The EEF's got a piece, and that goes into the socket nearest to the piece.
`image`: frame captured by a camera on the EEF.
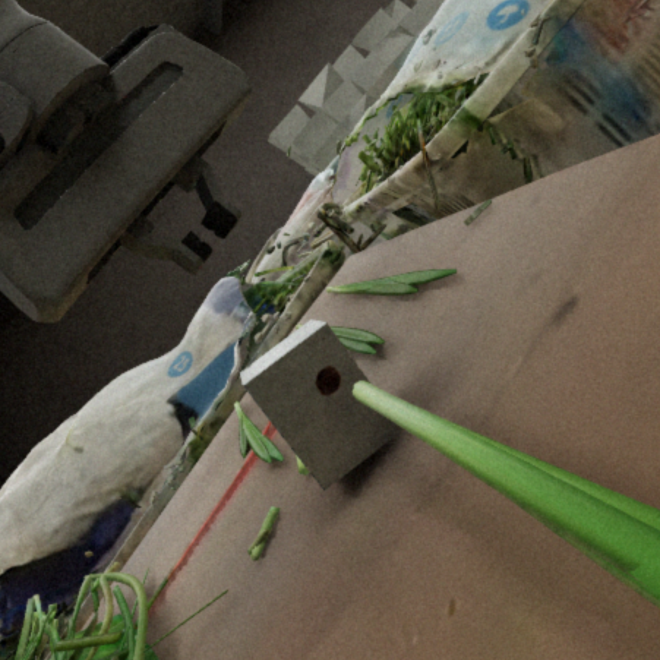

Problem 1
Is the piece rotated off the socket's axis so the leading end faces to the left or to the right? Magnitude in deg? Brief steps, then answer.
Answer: Leading end at [360, 389]
50 mm back along its center line: [419, 423]
If it were straight, that would be at [414, 423]
The difference has a component of 5.5 px to the right
At about 5.77 px/mm, that's 5.5 / 5.77 = 1.0 mm
Its tail end leans asin(1.0 / 50) = 1° that way, so its leading end points to the left
Answer: 1 deg left
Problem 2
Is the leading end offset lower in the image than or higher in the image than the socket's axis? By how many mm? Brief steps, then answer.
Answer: Leading end at [360, 389], socket at [328, 381]
Gap along the axis ≈ 13.4 mm
Pushed straight in, it lands at [350, 383]
Its miss has a component of 3.4 px toward the bottom of the picture
Scale that way ≈ 3.99 px/mm
Offset = 3.4 / 3.99 = 0.9 mm
Answer: 0.9 mm lower
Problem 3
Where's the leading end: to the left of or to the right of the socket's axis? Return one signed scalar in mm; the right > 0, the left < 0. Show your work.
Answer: Leading end at [360, 389], socket at [328, 381]
Gap along the axis ≈ 13.4 mm
Pushed straight in, it lands at [350, 383]
Its miss has a component of 22.3 px to the right
Scale that way ≈ 3.97 px/mm
Offset = 22.3 / 3.97 = 5.6 mm
Answer: 5.6
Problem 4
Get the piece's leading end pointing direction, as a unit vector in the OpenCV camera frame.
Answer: [-0.24, -0.08, 0.97]
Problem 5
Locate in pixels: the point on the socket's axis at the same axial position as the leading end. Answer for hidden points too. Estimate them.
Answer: [336, 386]
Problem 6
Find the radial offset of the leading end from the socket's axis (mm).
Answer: 5.7
